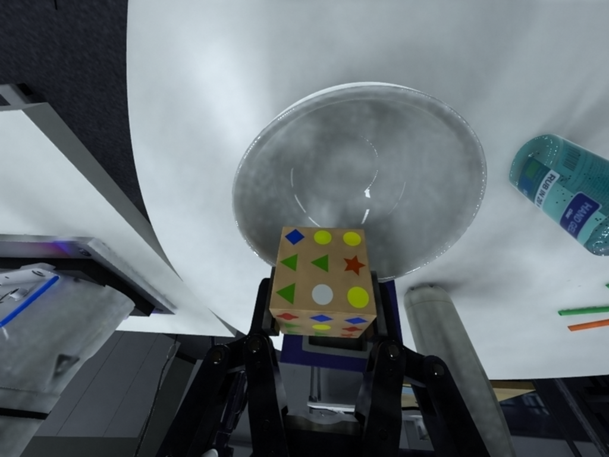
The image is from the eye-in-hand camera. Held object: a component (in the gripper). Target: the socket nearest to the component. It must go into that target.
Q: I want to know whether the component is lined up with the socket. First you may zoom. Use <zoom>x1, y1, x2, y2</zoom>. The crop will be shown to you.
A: <zoom>220, 170, 450, 400</zoom>
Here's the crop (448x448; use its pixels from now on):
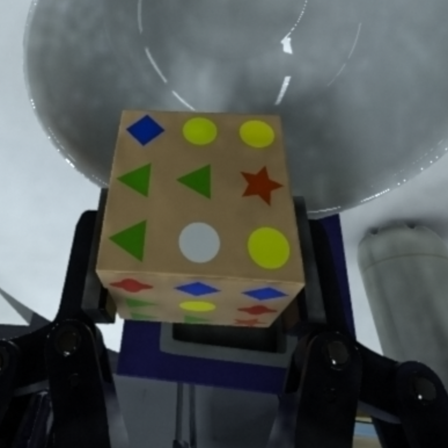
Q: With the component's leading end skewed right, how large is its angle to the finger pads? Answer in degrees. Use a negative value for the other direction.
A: 1
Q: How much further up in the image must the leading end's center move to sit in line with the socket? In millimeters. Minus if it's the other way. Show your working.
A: Leading end at (194, 249), socket at (230, 283)
Gap along the axis ≈ 59.7 mm
Pushed straight in, it lands at (177, 276)
Its miss has a component of 6.8 px up in the image
Scale that way ≈ 2.04 px/mm
Offset = 6.8 / 2.04 = 3.3 mm
Answer: -3.3
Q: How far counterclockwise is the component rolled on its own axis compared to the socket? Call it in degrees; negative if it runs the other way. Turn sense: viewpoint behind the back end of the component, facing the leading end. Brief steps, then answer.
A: Across its leading end, its midline runs from (128, 246) to (262, 251)
Matched to the socket, that would run from (129, 243) to (263, 254)
So it's rolled about 3° counterclockwise
Answer: 3
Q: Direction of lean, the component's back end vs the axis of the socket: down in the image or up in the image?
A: up
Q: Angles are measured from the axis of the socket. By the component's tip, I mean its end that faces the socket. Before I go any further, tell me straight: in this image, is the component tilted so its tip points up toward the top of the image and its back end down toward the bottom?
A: No
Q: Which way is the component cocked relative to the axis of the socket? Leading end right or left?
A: right
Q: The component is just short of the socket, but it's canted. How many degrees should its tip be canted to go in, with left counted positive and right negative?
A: +7°
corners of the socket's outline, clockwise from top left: (180, 222), (281, 235), (287, 354), (171, 340)
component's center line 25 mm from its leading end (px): (196, 223)
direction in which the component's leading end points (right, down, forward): [0.04, 0.63, 0.77]
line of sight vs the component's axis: 20 degrees
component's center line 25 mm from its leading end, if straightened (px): (205, 232)
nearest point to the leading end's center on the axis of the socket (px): (264, 259)
